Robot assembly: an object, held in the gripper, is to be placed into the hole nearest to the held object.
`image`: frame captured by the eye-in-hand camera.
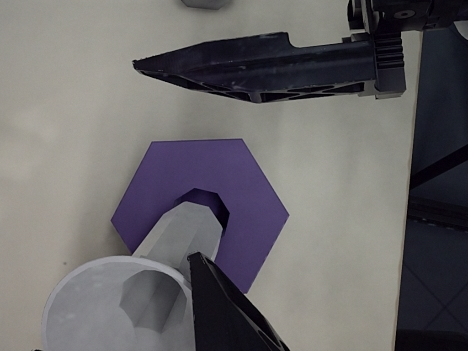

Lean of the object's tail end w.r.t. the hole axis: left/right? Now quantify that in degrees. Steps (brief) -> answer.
Leading end at (192, 229)
50 mm back along its center line: (159, 289)
If it were straight, that would be at (174, 255)
The difference has a component of 15.5 px left
At about 3.52 px/mm, that's 15.5 / 3.52 = 4.4 mm
Its tail end leans asin(4.4 / 50) = 5° that way, so its leading end points right
So: left, 5°

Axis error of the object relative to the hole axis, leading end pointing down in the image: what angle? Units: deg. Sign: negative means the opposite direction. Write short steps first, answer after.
Leading end at (192, 229)
50 mm back along its center line: (159, 289)
If it were straight, that would be at (174, 255)
The difference has a component of 34.7 px down in the image
At about 3.5 px/mm, that's 34.7 / 3.5 = 9.9 mm
Its tail end leans asin(9.9 / 50) = 11° that way, so its leading end points up in the image
So: -11

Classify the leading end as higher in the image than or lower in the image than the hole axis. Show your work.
Leading end at (192, 229), hole at (199, 218)
Gap along the axis ≈ 17.7 mm
Pushed straight in, it lands at (197, 222)
Its miss has a component of 4.8 px down in the image
Scale that way ≈ 2.42 px/mm
Offset = 4.8 / 2.42 = 2.0 mm
So: lower
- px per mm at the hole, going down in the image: 2.4
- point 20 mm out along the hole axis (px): (194, 224)
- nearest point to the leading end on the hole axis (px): (195, 224)
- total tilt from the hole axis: 13°
